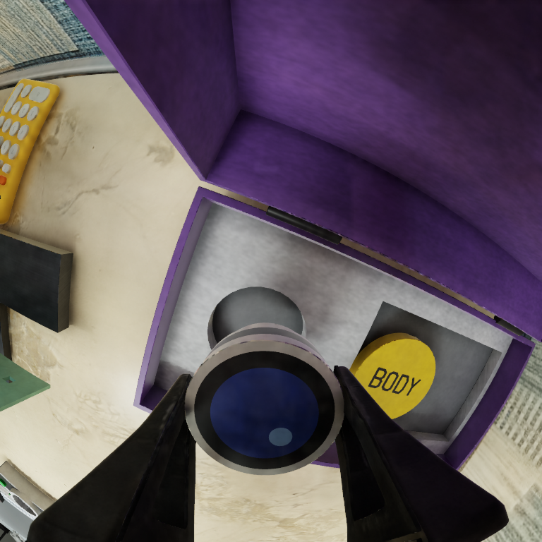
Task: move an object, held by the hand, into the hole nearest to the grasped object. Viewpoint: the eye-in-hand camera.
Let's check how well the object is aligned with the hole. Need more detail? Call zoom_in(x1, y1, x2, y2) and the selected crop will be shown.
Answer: zoom_in(130, 220, 420, 510)
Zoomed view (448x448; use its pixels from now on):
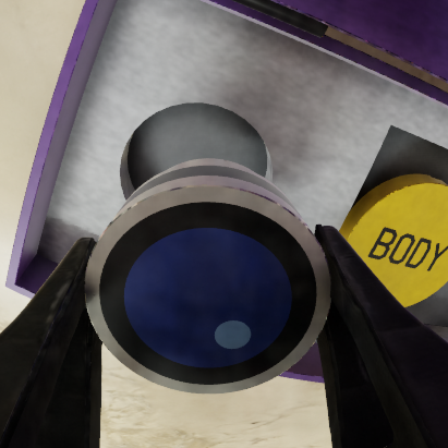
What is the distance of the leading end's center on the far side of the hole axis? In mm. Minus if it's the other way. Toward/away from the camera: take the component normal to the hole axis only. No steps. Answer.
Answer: 8
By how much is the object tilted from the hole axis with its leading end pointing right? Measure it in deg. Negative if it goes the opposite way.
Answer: 1
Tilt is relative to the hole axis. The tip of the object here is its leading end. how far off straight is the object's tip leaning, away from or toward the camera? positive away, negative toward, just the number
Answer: +9°
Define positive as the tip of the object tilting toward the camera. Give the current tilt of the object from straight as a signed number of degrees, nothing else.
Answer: -9
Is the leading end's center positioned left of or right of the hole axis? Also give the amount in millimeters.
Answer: 5 mm right
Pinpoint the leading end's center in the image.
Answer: (209, 233)
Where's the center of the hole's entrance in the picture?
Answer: (195, 178)
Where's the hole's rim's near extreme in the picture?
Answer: (198, 102)
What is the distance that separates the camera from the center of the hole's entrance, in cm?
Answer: 15.8 cm
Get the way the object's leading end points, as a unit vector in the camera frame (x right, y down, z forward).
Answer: [-0.01, 0.02, 1.00]
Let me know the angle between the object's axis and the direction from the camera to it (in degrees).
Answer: 20
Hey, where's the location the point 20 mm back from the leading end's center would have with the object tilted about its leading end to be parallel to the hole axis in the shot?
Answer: (209, 267)
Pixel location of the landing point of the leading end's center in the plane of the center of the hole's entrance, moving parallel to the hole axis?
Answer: (208, 197)
